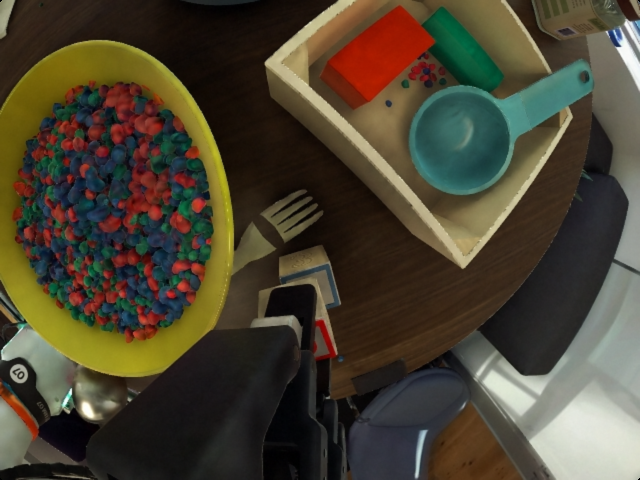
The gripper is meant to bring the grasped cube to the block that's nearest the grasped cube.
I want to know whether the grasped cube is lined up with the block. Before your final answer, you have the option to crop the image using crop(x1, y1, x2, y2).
crop(210, 230, 360, 380)
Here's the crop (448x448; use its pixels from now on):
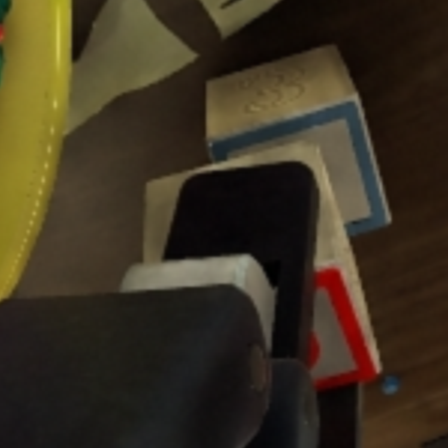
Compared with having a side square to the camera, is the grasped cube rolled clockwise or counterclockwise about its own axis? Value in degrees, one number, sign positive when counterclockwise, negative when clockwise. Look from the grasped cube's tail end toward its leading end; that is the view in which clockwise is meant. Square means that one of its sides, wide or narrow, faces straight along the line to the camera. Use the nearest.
12
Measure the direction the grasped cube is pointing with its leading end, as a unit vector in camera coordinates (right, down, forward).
[-0.15, -0.50, 0.85]
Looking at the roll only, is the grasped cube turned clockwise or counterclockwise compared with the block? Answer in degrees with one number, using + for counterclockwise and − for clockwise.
1
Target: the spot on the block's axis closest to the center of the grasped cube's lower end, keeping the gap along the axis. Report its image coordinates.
(308, 214)
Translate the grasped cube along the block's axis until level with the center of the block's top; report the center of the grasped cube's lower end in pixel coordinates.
(250, 191)
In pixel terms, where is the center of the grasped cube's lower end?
(253, 219)
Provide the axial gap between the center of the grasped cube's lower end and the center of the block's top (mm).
10.1 mm
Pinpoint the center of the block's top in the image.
(302, 187)
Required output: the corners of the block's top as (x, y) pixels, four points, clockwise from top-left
(207, 144), (356, 100), (390, 225), (252, 265)
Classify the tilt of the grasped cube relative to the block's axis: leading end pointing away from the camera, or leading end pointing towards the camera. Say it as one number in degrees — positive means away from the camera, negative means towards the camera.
-12
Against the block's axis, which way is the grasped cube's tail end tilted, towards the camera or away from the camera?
Away
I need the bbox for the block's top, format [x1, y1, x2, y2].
[207, 100, 390, 265]
